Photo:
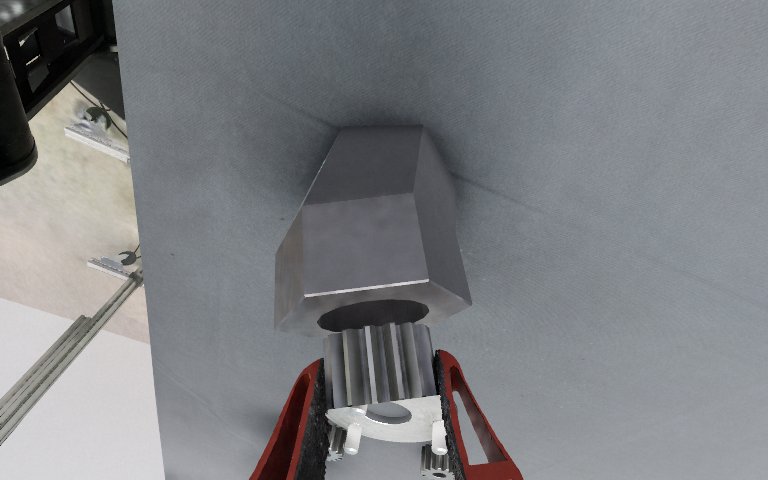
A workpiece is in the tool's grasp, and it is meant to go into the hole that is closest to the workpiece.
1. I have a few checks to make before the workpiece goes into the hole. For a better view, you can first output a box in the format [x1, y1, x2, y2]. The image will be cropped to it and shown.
[290, 260, 480, 450]
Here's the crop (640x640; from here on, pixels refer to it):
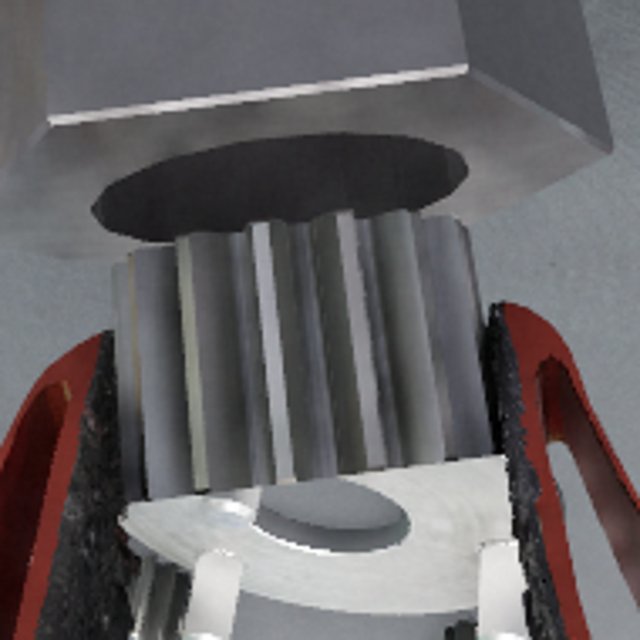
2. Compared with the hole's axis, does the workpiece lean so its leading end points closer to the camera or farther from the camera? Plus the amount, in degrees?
closer, 4°
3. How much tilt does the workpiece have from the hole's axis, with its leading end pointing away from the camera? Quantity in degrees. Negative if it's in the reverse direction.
-4
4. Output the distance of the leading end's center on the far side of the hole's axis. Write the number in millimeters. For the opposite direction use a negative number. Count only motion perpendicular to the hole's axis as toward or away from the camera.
+6.8
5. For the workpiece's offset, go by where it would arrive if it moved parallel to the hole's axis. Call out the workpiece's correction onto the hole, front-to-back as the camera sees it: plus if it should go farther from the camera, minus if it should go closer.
-6.8 mm
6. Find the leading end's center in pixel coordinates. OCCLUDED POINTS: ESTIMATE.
(290, 248)
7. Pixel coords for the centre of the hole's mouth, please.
(282, 196)
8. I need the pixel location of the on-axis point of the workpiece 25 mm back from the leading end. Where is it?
(315, 475)
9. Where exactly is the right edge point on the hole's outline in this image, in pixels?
(469, 174)
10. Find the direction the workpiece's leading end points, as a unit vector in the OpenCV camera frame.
[-0.12, -0.91, 0.39]
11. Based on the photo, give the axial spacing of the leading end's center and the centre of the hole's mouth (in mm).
4.5 mm
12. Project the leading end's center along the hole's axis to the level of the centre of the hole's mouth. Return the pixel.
(286, 211)
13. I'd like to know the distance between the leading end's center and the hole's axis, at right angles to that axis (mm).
6.8 mm
